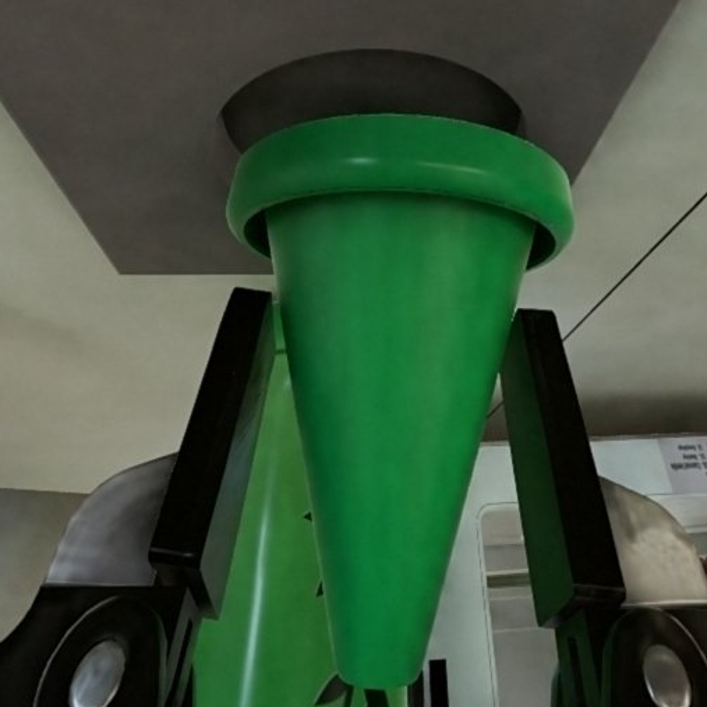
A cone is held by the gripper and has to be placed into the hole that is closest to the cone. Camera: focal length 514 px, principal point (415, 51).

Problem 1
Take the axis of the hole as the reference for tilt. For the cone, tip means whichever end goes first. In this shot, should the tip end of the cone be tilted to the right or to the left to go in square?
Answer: It should be tilted to the left.

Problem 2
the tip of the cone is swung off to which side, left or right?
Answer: right

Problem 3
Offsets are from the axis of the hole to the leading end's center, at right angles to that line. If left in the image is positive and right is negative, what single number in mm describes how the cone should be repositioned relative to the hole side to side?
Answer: +6.2 mm

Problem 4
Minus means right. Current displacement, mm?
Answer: -6.2 mm

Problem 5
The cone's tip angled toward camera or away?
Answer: toward
